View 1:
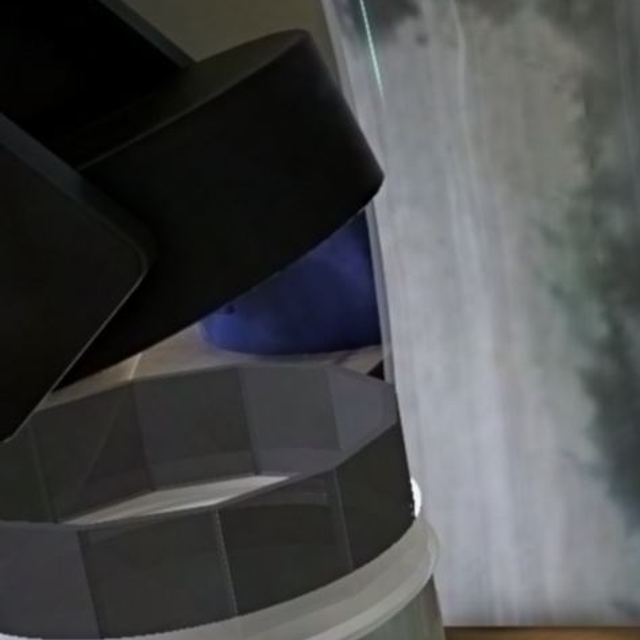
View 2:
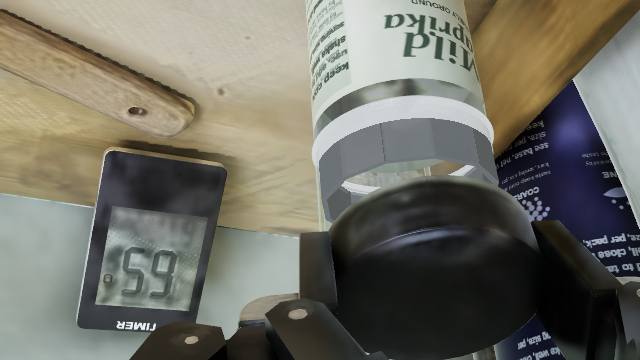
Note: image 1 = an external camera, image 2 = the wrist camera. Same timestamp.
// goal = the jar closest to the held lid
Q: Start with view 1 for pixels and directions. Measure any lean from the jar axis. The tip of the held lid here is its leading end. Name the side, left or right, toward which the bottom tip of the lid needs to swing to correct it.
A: left
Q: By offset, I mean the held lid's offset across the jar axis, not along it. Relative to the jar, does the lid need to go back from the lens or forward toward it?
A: Forward toward the lens, 2 mm.
